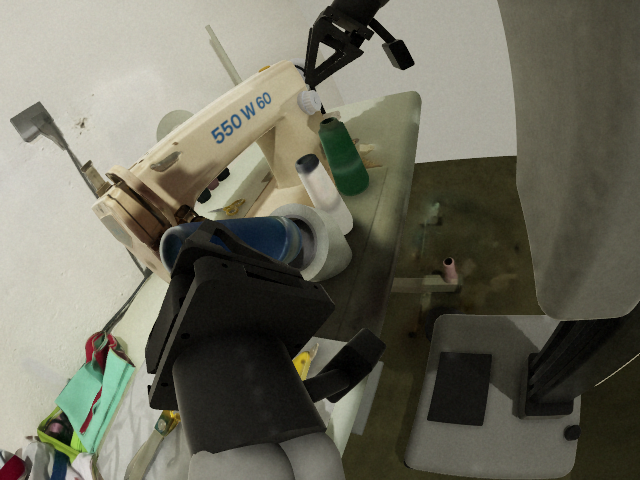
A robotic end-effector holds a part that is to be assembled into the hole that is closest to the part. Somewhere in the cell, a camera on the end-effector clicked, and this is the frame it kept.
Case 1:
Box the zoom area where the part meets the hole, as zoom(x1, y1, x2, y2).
zoom(120, 140, 340, 360)
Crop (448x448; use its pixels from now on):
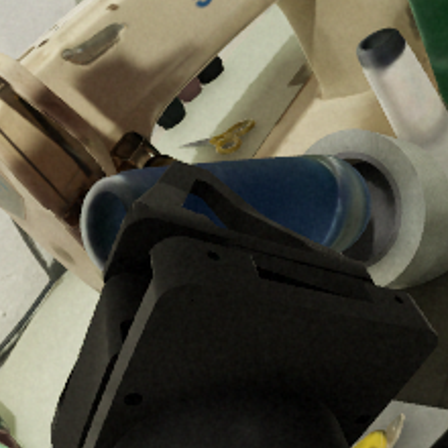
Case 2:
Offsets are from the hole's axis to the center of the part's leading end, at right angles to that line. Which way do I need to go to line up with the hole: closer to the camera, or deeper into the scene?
Closer to the camera.
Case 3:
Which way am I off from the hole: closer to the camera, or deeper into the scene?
Deeper into the scene.
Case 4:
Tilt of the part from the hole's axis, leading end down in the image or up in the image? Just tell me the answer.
Up
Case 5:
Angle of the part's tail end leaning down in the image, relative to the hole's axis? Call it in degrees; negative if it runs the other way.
+4
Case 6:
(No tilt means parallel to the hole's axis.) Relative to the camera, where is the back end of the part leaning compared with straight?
Toward the camera
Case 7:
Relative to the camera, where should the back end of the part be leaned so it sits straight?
Away from the camera
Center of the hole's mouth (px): (348, 211)
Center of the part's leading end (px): (332, 204)
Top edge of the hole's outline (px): (349, 157)
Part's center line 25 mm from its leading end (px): (307, 206)
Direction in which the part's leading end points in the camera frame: [0.37, -0.05, 0.93]
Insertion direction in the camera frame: [0.42, 0.02, 0.91]
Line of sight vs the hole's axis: 31°
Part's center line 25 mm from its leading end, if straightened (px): (305, 203)
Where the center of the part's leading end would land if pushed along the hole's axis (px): (337, 204)
